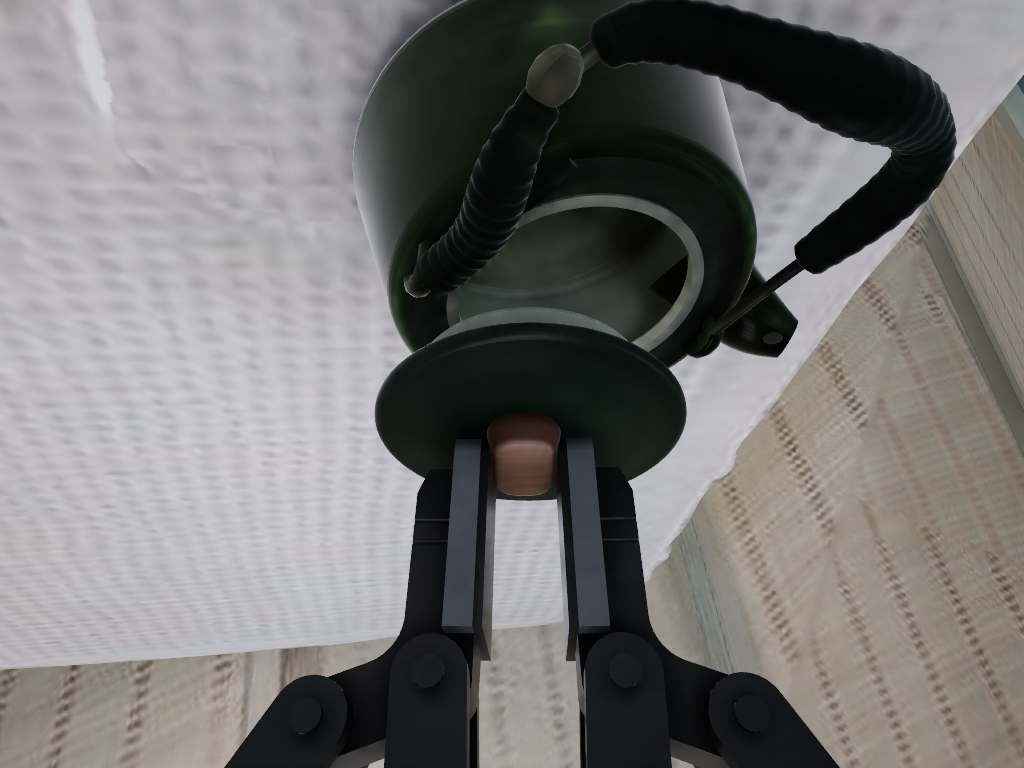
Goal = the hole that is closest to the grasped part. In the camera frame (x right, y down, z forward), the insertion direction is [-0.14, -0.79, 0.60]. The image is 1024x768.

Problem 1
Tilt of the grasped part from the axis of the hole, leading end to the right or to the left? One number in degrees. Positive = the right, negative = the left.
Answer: 9
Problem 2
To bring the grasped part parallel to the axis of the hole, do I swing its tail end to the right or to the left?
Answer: right
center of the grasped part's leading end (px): [529, 379]
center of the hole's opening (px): [576, 302]
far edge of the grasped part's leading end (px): [546, 437]
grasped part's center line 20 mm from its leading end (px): [530, 462]
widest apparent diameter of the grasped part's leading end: 224 px
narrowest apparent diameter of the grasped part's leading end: 134 px
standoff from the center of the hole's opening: 20.1 mm
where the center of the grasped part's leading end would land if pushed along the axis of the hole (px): [515, 310]
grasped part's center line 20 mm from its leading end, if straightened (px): [545, 460]
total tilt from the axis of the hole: 9°
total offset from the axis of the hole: 14.1 mm
